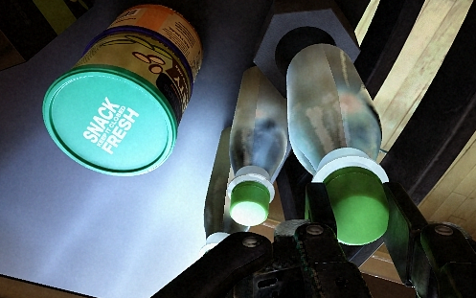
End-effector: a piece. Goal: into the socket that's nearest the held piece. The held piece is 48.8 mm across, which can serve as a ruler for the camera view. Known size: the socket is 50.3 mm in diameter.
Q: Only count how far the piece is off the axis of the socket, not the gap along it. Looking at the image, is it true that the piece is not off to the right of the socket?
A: No
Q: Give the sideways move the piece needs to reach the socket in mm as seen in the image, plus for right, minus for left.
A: -9.1 mm
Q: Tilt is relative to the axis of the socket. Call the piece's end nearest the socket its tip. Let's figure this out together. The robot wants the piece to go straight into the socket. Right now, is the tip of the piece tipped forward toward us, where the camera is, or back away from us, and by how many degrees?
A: Back away from us, 9 degrees.
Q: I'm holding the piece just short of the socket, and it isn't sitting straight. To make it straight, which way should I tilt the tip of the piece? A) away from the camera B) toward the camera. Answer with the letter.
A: B
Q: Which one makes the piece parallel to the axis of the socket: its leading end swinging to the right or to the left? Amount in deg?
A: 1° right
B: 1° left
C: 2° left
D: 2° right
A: D
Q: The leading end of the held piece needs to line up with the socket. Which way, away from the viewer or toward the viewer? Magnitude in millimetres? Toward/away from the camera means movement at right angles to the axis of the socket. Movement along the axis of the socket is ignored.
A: Away, 0.8 mm
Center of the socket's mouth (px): (306,56)
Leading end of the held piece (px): (320,77)
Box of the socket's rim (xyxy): [274, 26, 338, 84]
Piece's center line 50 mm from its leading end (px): (327,103)
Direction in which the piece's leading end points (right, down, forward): [0.02, -0.41, 0.91]
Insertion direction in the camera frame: [0.03, -0.55, 0.83]
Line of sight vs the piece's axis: 19°
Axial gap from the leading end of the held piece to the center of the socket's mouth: 38.3 mm
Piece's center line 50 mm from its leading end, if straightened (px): (325,115)
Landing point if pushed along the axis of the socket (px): (317,54)
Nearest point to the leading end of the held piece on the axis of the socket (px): (308,79)
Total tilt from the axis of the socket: 9°
